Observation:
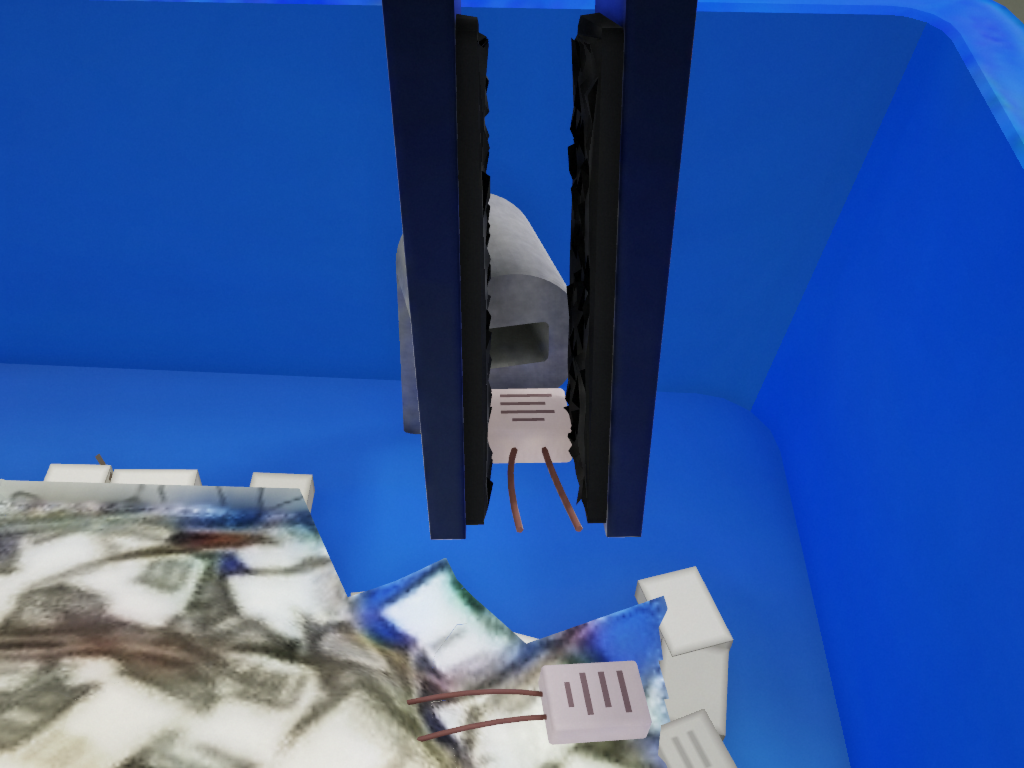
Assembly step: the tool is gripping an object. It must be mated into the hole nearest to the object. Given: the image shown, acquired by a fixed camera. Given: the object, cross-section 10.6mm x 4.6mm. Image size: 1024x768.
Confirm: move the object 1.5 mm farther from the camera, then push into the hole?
Not yet. That move goes the wrong way. Swing the object's rear end 6° right and 17° farther from the camera, pivoting on its leading end. Move the object 1.5 mm closer to the camera. Then slide it straight in.

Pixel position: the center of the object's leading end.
(525, 402)

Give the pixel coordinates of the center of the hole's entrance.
(505, 346)

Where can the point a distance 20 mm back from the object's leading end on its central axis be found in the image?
(531, 466)

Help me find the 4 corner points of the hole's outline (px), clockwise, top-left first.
(461, 332), (549, 320), (548, 361), (463, 372)

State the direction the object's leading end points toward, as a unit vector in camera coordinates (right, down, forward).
[-0.02, -0.35, 0.93]

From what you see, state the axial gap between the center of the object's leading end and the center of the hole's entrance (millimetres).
11.9

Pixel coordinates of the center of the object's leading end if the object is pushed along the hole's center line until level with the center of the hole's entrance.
(505, 356)

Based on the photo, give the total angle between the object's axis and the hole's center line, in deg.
18
